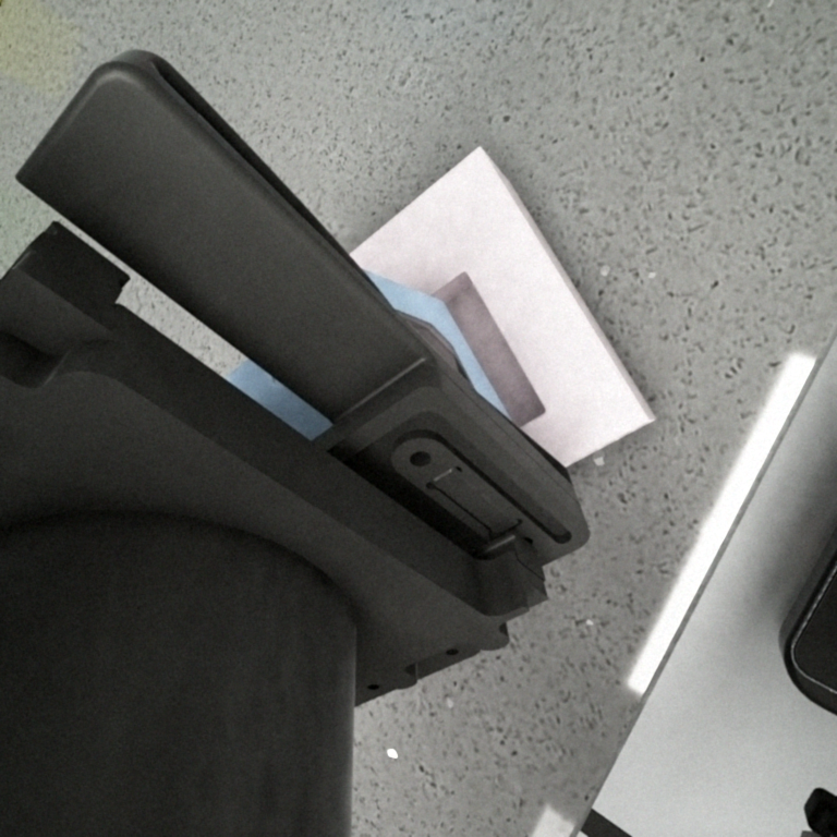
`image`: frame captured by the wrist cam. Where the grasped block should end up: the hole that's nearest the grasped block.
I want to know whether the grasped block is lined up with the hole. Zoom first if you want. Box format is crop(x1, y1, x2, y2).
crop(250, 150, 700, 600)
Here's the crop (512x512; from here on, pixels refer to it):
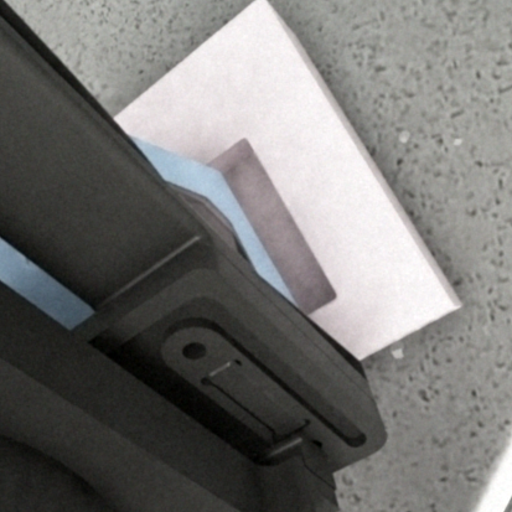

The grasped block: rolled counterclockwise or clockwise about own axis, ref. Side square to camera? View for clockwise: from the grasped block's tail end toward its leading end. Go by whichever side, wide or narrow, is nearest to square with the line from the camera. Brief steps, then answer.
Across its leading end, its midline runs from (152, 219) to (236, 374)
Square to the camera, that would run from (191, 204) to (194, 384)
So it's rolled about 30° counterclockwise
Answer: counterclockwise

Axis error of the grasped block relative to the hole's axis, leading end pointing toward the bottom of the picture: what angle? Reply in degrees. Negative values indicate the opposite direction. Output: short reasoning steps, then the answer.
Leading end at (192, 294)
10 mm back along its center line: (178, 294)
If it were straight, that would be at (178, 294)
The difference has a component of 0.3 px toward the bottom of the picture
At about 3.32 px/mm, that's 0.3 / 3.32 = 0.1 mm
Its tail end leans asin(0.1 / 10) = 1° that way, so its leading end points toward the top of the picture
Answer: -1

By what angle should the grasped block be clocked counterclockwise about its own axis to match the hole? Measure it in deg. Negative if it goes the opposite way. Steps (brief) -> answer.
Across its leading end, its midline runs from (152, 219) to (236, 374)
Matched to the hole, that would run from (153, 219) to (235, 374)
So it's rolled about 1° counterclockwise
Answer: -1

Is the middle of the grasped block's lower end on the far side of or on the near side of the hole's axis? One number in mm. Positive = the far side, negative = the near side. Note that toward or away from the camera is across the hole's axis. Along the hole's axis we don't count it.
5.9

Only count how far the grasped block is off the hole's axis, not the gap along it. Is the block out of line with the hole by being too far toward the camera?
No

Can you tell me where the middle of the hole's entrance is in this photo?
(216, 263)

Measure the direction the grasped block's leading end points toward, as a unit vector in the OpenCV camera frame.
[0.44, -0.02, 0.90]

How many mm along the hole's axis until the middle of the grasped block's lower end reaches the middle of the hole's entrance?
3.1 mm

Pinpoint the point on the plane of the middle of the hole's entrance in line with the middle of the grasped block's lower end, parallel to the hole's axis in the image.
(197, 294)

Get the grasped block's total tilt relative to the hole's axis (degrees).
1°
